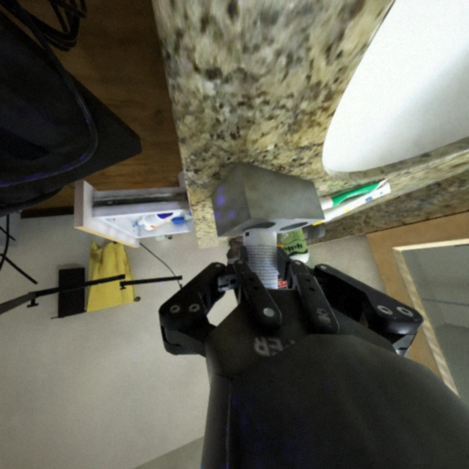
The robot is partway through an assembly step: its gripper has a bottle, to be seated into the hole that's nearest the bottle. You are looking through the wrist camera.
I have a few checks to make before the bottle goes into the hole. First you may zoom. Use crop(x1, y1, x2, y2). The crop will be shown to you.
crop(210, 190, 310, 290)
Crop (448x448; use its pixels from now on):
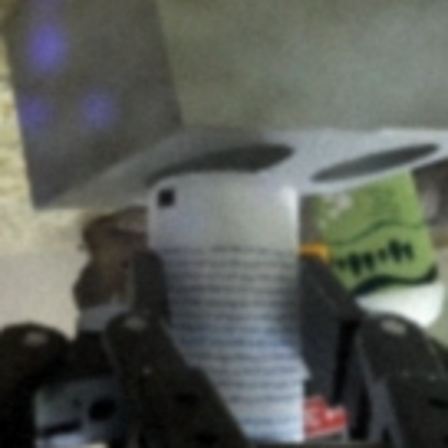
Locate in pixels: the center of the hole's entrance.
(217, 169)
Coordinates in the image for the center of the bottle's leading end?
(221, 183)
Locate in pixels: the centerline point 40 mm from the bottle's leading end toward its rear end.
(222, 339)
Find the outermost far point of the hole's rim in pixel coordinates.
(220, 182)
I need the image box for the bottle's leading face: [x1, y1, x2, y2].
[153, 169, 291, 195]
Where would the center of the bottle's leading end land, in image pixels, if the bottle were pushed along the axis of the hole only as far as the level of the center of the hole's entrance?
(217, 166)
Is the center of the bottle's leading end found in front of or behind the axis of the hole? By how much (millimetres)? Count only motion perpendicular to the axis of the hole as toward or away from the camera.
Hard to tell from this view: probably between 10 mm in front and 8 mm behind. A closer look or another angle would help.
